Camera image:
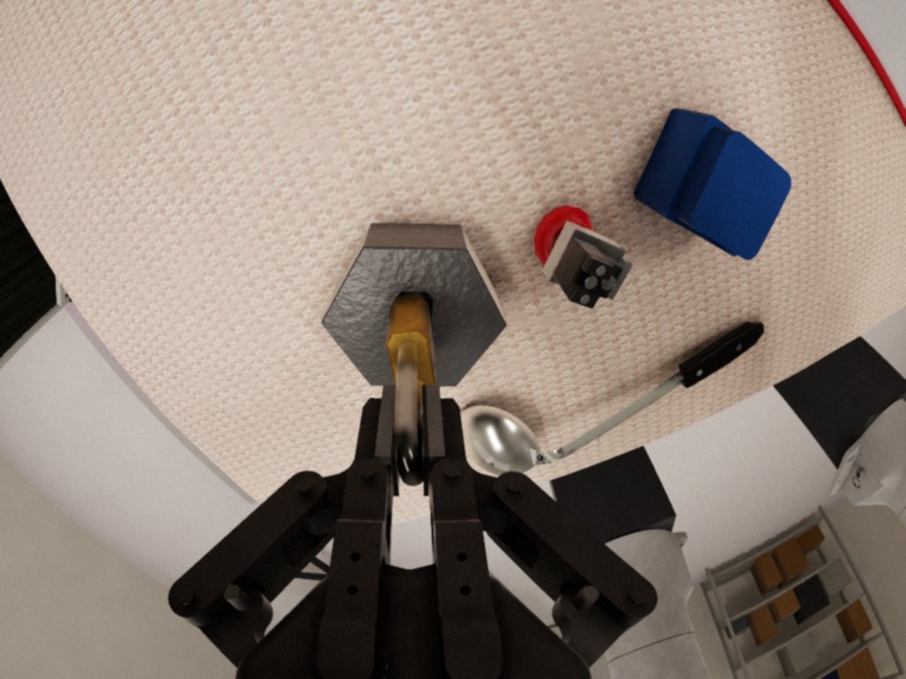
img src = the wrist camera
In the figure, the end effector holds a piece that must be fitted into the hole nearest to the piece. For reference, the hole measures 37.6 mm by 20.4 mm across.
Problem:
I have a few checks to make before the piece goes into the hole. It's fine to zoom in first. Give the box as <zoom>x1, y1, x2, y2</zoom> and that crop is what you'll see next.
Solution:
<zoom>260, 250, 530, 520</zoom>
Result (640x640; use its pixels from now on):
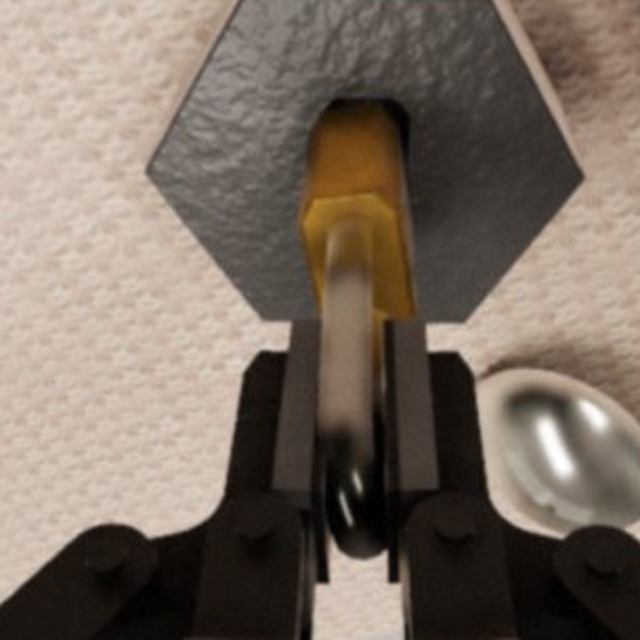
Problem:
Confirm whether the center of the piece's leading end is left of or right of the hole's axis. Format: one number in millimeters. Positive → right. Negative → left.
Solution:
0
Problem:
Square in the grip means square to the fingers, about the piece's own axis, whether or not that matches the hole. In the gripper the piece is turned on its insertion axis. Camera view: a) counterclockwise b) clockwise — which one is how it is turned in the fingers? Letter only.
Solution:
a
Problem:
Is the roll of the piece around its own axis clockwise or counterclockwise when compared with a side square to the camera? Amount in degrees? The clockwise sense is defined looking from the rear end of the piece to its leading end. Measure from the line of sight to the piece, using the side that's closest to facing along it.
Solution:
Counterclockwise, 10°
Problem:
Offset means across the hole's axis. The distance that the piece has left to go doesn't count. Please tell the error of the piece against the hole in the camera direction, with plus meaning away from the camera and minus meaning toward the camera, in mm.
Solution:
-2 mm
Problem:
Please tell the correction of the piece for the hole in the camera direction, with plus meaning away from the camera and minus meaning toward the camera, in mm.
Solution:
+2 mm
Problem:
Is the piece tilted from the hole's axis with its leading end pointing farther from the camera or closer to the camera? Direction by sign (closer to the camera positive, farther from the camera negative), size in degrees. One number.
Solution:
1
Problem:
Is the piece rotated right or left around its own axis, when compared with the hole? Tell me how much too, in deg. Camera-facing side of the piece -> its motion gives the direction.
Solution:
Left, 9°
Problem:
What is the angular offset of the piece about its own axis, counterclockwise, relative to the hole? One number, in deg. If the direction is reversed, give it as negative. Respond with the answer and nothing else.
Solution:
9
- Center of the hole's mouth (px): (364, 176)
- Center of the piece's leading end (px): (361, 179)
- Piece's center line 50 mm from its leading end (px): (358, 343)
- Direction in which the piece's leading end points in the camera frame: [-0.07, -0.57, 0.82]
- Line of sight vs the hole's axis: 32°
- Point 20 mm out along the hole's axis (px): (362, 230)
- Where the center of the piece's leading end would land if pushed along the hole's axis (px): (362, 170)
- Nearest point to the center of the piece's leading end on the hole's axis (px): (363, 185)
